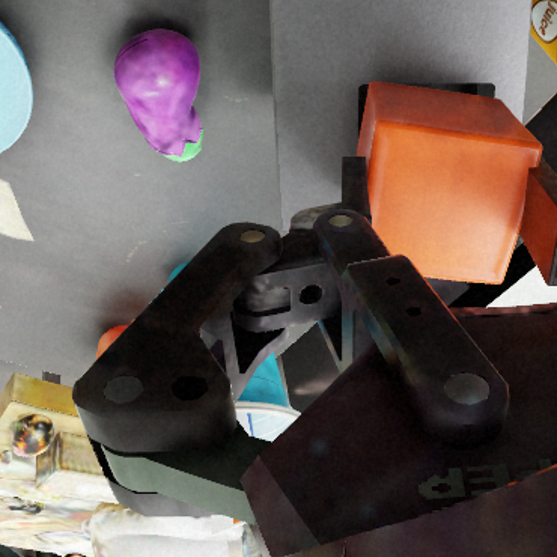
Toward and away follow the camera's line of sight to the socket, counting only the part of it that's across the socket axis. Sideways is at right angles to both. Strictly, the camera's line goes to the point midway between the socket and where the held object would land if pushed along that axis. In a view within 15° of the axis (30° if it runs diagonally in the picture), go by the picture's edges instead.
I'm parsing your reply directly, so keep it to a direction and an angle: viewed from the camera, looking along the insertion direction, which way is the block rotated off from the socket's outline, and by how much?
clockwise 8.7°
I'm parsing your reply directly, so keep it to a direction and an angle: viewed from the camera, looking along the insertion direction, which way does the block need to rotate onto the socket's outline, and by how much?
counterclockwise 8.7°
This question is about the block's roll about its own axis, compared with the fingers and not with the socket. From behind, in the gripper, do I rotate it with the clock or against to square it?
against
